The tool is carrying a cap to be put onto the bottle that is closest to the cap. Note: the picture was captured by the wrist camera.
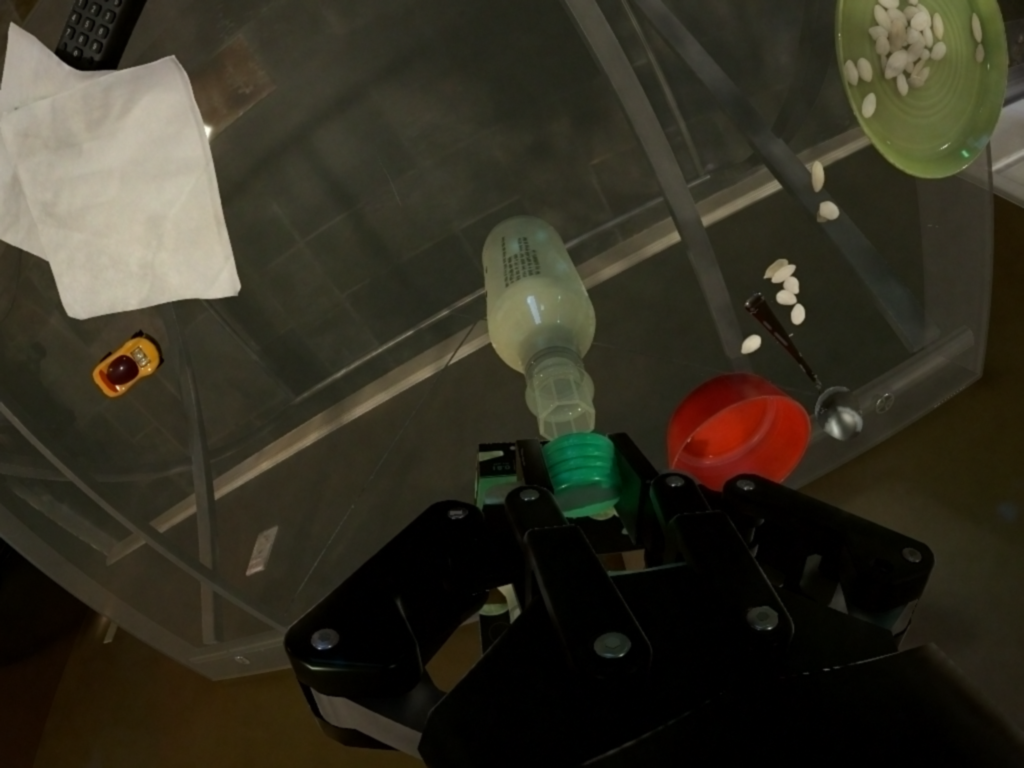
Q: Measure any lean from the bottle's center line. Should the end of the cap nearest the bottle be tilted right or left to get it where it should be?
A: left

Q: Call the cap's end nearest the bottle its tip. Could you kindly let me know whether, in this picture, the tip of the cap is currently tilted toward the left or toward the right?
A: The tip is tilted toward the right.

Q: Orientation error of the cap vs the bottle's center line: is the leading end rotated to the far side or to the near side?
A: near side

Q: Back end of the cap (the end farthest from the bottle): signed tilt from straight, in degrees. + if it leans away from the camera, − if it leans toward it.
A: 14°

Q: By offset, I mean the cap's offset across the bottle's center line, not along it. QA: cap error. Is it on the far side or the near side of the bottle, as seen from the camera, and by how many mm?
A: Far side, 2.5 mm

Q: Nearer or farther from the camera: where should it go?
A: nearer
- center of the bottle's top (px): (567, 423)
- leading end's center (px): (575, 453)
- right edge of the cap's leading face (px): (614, 445)
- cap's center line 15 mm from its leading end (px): (582, 494)
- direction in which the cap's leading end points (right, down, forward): [-0.08, -0.77, 0.64]
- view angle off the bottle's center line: 41°
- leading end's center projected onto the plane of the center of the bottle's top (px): (569, 428)
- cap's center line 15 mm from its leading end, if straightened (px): (583, 487)
